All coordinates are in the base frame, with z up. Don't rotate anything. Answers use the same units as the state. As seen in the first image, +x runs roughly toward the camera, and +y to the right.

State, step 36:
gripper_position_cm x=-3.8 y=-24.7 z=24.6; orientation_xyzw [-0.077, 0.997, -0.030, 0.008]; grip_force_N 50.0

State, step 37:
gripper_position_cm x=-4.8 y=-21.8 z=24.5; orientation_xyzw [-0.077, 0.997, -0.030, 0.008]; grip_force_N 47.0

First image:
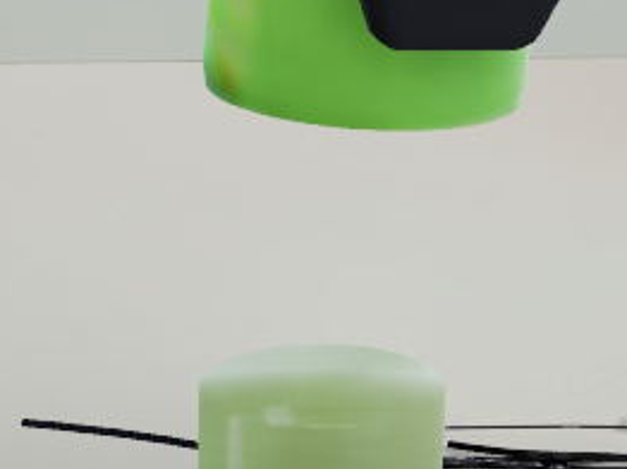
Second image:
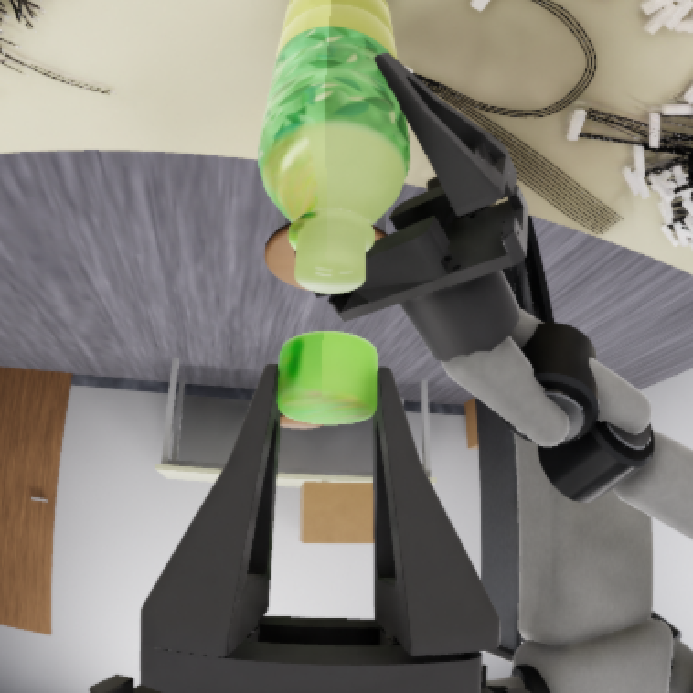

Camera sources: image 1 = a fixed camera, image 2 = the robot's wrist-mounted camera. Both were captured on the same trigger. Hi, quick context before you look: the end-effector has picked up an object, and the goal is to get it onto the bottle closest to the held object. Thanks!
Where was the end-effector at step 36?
x=-3.8 y=-24.7 z=24.6
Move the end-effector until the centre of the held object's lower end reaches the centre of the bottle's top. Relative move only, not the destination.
x=0.1 y=-0.3 z=-2.9
